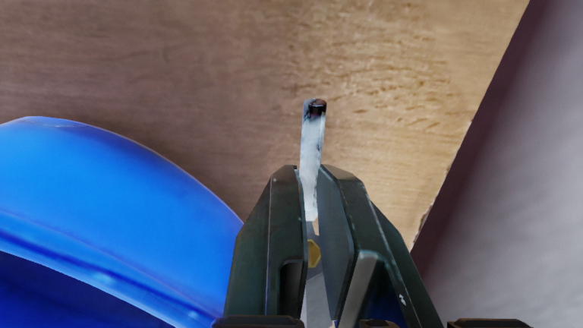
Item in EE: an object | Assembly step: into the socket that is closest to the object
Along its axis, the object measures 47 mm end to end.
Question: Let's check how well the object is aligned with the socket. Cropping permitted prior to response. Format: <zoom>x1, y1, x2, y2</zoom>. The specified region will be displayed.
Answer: <zoom>210, 90, 420, 300</zoom>
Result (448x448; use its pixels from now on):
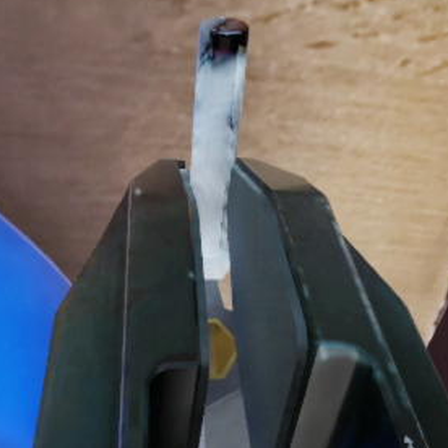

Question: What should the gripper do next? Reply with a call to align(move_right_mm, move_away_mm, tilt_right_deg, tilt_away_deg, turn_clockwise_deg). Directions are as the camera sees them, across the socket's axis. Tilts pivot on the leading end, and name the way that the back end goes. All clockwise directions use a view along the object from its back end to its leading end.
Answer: align(-1.6, -0.4, -5, 1, 0)

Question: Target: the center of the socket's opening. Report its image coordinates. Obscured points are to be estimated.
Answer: [199, 348]

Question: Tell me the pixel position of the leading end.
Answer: [205, 262]

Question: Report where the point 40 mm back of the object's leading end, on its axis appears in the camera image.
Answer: [221, 65]

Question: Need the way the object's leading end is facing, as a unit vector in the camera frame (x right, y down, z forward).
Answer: [-0.04, 0.85, 0.53]

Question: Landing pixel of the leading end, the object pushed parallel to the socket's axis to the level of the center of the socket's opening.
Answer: [207, 346]

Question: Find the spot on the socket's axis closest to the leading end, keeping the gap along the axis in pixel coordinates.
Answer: [196, 263]

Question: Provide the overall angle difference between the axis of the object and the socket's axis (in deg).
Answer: 5°
